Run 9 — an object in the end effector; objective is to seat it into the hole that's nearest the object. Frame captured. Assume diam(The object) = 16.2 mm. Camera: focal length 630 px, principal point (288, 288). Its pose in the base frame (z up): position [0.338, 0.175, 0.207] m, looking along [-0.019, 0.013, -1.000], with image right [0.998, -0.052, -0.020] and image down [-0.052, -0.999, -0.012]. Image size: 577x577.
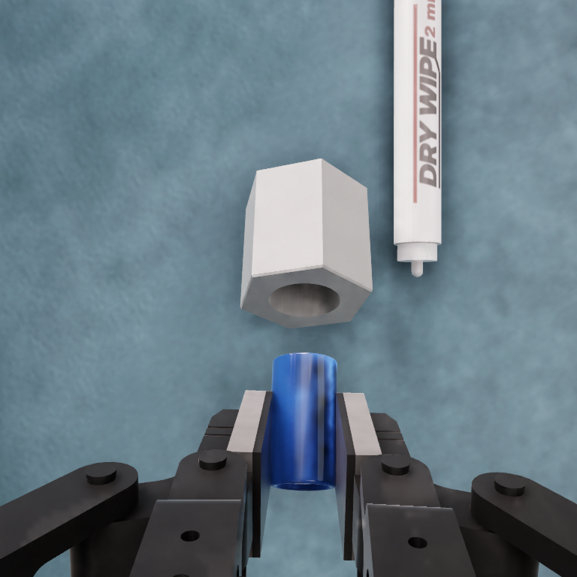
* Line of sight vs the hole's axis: 62.3°
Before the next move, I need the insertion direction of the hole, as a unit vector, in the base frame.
[0.05, 0.88, -0.47]
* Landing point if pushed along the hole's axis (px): (304, 301)
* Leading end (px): (304, 362)
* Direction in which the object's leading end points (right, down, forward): [0.02, -0.91, 0.41]
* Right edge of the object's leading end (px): (337, 362)
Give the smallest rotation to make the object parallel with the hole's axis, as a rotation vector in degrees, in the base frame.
[-4, 1, 1]
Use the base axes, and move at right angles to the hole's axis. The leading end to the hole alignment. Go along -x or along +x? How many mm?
-x, 0.1 mm
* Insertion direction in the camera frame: [0.01, -0.88, 0.48]
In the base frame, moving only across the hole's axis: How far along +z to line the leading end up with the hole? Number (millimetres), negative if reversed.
0.5
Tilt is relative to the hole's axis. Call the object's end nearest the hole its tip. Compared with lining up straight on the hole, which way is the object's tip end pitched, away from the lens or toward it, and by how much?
Toward the lens, 4.5°
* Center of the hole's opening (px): (304, 300)
